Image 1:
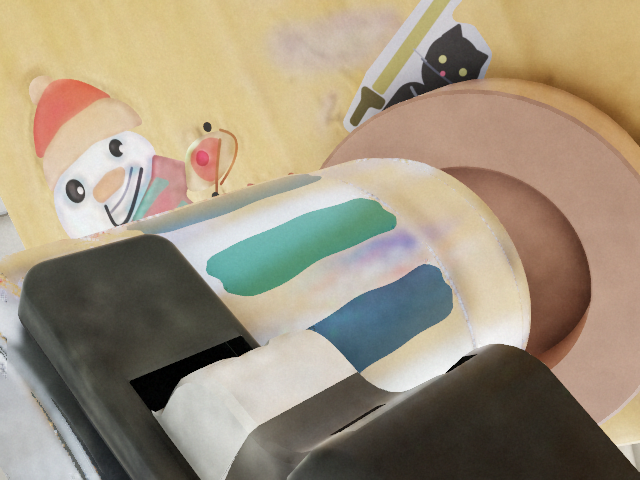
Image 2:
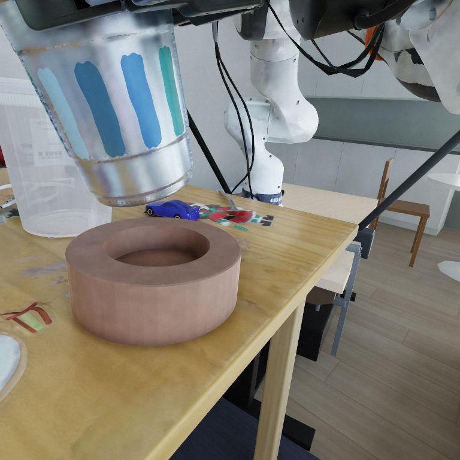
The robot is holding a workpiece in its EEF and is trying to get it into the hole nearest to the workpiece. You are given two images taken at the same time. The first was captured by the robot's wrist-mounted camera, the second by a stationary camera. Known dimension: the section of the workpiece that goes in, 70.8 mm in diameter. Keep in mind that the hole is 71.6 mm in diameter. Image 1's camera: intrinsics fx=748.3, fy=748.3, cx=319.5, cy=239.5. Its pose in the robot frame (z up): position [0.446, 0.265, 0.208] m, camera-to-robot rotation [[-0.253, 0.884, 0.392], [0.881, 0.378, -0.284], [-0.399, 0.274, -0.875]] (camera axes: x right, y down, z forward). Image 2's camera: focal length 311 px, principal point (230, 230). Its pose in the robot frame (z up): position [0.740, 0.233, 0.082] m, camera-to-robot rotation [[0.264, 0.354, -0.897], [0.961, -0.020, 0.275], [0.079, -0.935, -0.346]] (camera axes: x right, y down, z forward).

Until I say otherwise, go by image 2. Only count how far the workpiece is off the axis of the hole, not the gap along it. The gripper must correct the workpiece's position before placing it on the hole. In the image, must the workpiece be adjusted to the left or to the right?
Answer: To the right
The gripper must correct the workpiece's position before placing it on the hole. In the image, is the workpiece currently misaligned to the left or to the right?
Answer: To the left
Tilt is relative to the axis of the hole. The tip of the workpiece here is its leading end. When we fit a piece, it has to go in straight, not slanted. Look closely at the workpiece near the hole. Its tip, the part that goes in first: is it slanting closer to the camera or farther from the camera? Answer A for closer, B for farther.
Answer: B
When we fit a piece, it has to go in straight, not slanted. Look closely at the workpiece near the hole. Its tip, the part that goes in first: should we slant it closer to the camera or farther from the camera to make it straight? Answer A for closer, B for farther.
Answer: A
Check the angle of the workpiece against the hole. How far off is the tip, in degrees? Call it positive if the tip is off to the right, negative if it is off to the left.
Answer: +15°
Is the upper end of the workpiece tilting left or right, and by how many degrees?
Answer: Left, 15 degrees
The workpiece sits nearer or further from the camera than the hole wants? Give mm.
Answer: Further, 11 mm.
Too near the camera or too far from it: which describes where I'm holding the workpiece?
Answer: Too far from it.
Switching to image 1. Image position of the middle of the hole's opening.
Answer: (466, 282)
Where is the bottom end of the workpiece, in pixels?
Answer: (414, 282)
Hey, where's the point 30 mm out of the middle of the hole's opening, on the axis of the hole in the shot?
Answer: (440, 319)
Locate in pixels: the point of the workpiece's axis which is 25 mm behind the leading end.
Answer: (352, 320)
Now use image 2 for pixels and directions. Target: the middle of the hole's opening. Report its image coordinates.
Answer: (158, 242)
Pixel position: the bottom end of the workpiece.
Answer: (145, 183)
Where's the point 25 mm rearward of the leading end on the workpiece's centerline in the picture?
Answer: (133, 147)
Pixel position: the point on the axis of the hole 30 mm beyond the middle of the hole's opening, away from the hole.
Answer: (158, 201)
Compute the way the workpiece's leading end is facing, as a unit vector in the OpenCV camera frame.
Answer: [0.13, 0.82, 0.56]
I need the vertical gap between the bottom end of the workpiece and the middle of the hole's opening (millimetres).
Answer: 39
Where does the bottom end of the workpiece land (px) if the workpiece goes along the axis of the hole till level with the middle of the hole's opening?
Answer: (145, 237)
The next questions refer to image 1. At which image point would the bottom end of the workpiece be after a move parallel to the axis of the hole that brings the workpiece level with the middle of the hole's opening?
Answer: (452, 240)
